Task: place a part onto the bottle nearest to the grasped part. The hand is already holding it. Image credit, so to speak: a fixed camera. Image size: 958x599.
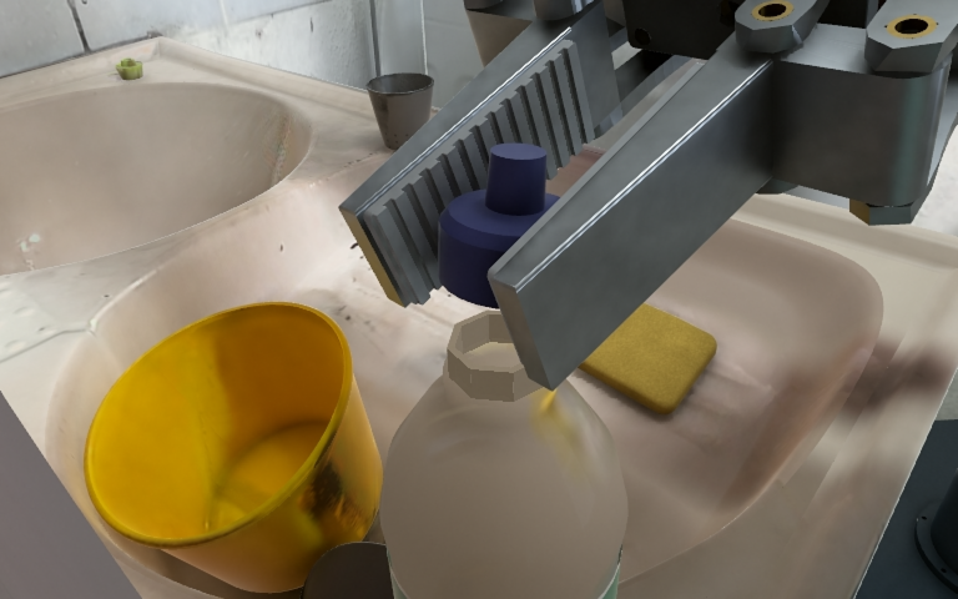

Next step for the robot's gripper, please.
Swing the part's rear end 4 deg left and 6 deg to the near side, pivoting on its leading end. Move the part 0.22 cm left and 0.15 cm to the far side. Then push it straight on.
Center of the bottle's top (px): [499, 339]
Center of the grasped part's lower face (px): [510, 275]
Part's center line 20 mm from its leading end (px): [517, 163]
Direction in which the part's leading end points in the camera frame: [-0.04, 0.88, 0.47]
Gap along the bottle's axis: 1.49 cm
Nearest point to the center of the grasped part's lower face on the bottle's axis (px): [497, 271]
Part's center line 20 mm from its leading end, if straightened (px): [508, 168]
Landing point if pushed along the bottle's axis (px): [511, 343]
